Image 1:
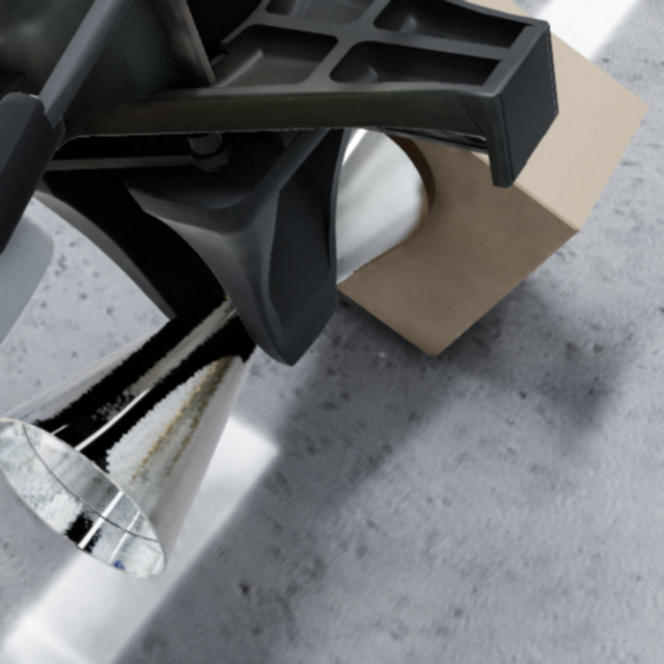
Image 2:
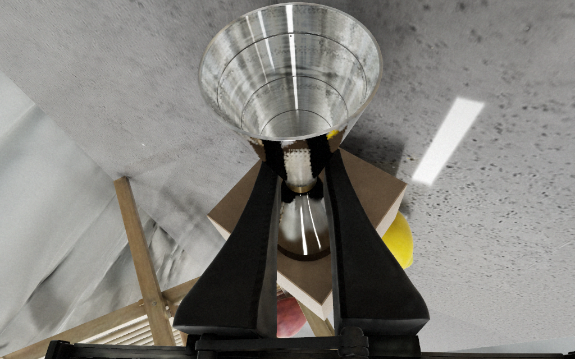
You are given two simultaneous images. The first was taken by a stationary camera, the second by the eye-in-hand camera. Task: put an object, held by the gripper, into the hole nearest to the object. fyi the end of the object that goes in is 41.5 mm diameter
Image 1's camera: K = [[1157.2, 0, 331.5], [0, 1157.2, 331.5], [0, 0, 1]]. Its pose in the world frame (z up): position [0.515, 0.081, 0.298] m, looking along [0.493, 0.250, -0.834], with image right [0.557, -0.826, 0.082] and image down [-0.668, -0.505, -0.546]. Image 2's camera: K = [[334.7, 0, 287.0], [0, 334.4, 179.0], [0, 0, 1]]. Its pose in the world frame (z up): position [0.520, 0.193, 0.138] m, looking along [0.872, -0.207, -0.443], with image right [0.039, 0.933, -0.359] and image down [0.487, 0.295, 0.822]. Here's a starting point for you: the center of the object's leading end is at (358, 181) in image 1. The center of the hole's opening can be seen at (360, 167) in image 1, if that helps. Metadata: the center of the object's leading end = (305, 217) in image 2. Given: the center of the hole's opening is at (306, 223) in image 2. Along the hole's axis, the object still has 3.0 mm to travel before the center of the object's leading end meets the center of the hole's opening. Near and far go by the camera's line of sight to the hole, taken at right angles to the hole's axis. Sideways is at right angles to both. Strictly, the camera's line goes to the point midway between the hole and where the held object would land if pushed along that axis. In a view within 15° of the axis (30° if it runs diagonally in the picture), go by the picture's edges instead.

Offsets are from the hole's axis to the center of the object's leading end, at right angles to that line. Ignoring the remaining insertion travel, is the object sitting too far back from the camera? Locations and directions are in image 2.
Yes.
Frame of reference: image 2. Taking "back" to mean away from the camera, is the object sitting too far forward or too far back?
too far back
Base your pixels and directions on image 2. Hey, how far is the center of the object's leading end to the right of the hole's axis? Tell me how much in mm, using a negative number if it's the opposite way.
0
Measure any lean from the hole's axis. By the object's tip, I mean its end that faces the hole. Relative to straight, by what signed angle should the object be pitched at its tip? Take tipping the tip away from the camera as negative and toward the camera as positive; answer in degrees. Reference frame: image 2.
+4°
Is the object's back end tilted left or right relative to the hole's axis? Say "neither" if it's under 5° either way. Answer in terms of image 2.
neither
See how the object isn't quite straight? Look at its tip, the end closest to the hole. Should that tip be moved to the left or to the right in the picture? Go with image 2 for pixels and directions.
Right
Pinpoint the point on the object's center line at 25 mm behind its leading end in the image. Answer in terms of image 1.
(306, 240)
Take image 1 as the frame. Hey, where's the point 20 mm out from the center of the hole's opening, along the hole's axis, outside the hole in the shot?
(323, 218)
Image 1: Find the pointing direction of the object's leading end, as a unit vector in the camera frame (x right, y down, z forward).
[0.53, -0.65, 0.54]
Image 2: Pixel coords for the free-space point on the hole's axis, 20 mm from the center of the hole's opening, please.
(303, 207)
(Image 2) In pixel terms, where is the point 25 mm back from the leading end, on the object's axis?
(303, 200)
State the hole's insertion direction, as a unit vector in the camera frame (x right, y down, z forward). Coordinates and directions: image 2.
[0.12, 0.51, 0.85]
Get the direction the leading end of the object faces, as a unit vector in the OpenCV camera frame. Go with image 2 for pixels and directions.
[0.09, 0.45, 0.89]
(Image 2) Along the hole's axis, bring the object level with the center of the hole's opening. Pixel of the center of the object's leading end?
(305, 220)
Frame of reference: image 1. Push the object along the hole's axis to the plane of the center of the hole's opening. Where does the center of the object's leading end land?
(363, 174)
